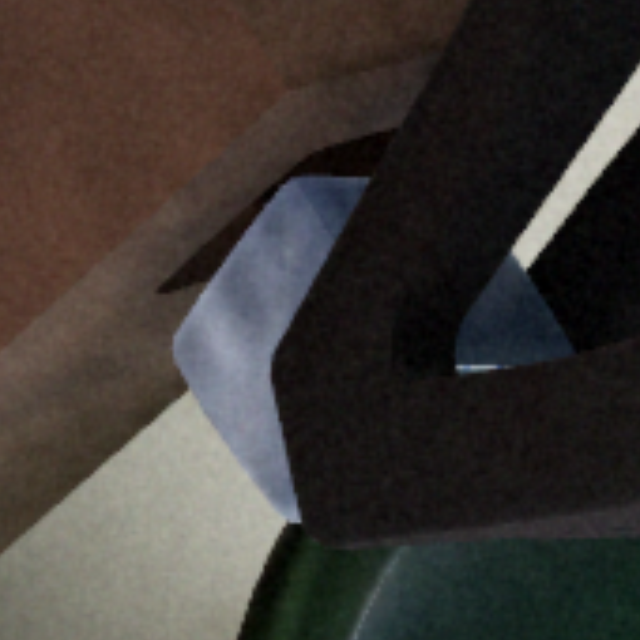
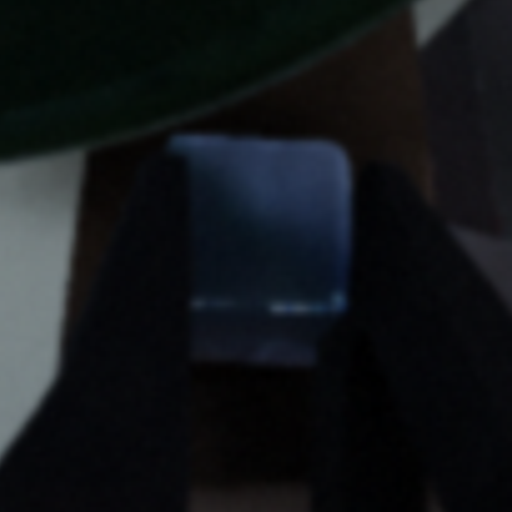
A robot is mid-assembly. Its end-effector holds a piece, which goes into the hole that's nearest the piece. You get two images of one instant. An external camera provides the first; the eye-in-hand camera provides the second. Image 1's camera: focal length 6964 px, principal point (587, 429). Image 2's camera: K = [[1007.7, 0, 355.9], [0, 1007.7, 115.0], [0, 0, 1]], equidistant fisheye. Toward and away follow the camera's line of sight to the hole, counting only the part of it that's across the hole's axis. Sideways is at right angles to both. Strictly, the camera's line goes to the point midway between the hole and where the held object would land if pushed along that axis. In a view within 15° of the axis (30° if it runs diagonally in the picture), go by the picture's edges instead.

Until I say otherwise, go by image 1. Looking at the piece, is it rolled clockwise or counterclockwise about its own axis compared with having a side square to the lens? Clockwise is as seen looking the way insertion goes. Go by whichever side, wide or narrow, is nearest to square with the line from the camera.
Counterclockwise

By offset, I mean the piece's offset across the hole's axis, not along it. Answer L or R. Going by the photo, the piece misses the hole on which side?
L

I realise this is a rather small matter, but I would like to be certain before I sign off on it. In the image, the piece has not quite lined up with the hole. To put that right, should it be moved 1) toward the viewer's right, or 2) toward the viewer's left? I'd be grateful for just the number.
1

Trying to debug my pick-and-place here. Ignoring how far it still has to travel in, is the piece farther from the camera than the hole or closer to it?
Closer

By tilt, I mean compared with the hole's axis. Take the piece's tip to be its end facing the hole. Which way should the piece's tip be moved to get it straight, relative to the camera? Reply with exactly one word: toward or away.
toward

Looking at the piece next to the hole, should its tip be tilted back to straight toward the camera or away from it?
Its tip should be tilted back toward the camera.

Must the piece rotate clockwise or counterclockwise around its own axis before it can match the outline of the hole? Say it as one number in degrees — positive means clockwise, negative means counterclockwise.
-1
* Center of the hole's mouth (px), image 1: (308, 203)
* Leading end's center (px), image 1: (309, 253)
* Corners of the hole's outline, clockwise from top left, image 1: (141, 300), (309, 151), (472, 106), (306, 252)
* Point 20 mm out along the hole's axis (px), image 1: (459, 439)
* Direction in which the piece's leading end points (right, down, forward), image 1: [-0.49, -0.75, 0.44]
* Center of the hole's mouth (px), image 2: (216, 301)
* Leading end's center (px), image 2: (239, 284)
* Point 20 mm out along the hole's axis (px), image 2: (179, 200)
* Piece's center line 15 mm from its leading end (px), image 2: (252, 230)
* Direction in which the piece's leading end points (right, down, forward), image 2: [-0.18, 0.48, 0.86]
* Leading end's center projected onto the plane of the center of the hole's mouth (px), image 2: (245, 300)
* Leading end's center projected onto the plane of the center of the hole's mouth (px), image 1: (281, 210)
